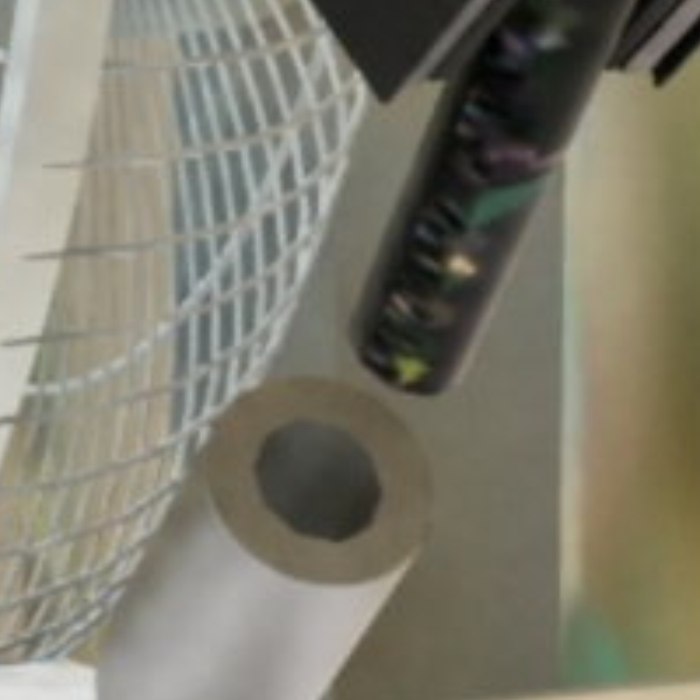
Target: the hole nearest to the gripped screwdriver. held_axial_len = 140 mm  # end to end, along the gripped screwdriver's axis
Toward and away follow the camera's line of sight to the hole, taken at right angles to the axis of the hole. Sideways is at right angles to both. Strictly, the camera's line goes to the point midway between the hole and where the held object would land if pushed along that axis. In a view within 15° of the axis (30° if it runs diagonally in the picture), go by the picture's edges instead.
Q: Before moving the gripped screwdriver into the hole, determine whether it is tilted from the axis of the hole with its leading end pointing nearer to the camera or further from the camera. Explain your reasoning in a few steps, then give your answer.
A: If it were straight, the gripped screwdriver would be seen about 34° from end-on
It's seen about 39° from end-on
Its back end leans 39 - 34 = 5° further from the camera, so its leading end points nearer to the camera
So: nearer

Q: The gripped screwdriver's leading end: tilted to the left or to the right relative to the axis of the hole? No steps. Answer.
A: right
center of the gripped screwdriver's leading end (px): (406, 345)
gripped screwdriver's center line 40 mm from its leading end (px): (545, 28)
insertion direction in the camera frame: [-0.23, 0.43, 0.87]
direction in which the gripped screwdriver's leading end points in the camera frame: [-0.19, 0.52, 0.83]
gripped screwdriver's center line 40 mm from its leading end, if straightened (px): (569, 76)
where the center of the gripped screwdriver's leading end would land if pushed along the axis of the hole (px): (327, 476)
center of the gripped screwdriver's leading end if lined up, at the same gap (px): (399, 348)
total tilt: 6 degrees
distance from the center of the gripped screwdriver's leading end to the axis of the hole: 0.7 mm
